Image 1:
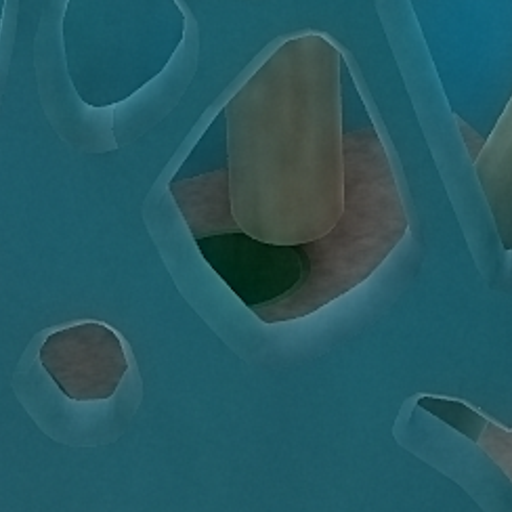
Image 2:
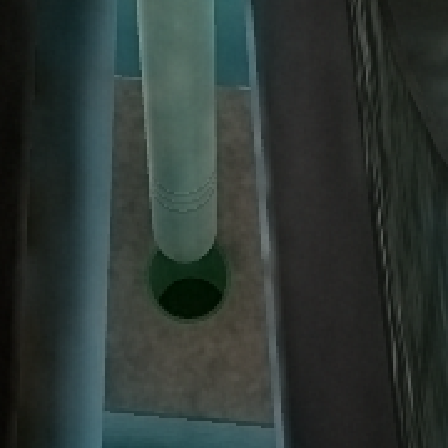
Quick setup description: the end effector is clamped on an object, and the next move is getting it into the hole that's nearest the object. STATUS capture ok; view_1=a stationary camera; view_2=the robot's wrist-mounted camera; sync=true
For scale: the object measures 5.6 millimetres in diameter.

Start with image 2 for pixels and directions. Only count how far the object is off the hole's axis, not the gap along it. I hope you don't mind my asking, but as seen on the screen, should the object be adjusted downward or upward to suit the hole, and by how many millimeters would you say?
Downward, 3 mm
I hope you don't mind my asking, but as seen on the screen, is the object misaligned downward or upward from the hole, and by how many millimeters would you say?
Upward, 3 mm
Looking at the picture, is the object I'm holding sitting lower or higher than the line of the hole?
higher
